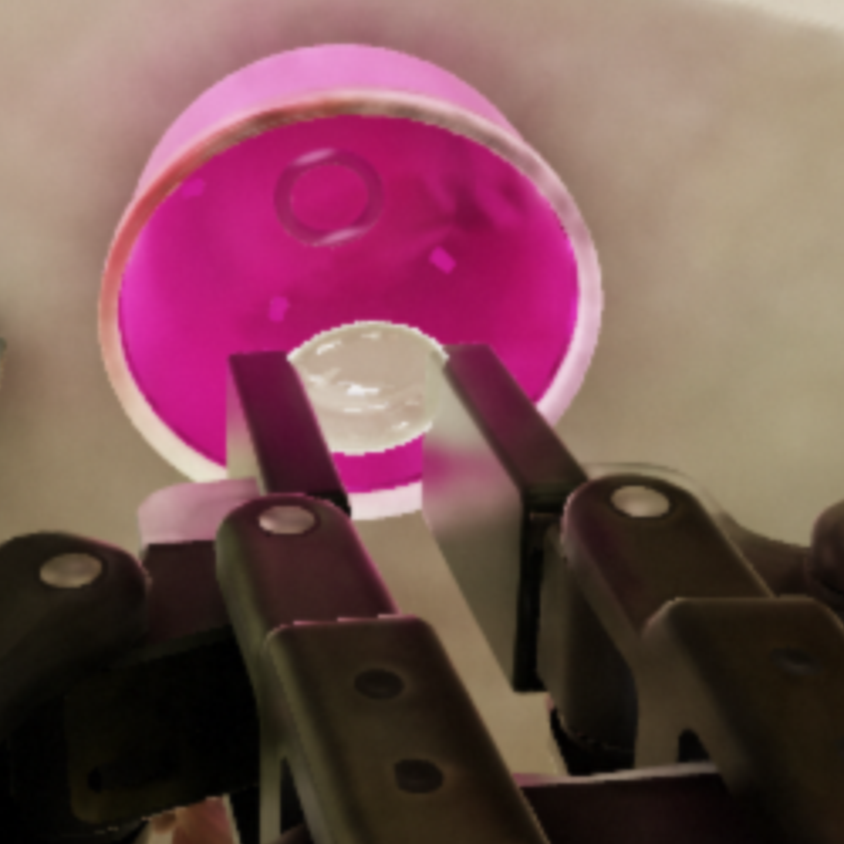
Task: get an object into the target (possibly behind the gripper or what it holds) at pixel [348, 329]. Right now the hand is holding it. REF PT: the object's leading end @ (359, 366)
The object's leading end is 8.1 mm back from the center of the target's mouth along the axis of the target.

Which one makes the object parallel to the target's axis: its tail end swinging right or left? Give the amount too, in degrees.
Left, 1.8 degrees
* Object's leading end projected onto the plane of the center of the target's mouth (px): (353, 327)
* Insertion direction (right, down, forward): [0.04, -0.50, 0.86]

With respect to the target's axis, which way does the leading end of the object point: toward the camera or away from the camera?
Toward

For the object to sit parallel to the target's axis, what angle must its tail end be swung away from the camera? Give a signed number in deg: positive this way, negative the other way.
-18.3

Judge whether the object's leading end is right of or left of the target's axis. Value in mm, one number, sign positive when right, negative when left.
0.6

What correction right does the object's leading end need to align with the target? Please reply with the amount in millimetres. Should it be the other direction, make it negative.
-0.6
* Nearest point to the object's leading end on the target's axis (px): (353, 368)
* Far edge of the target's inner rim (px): (375, 509)
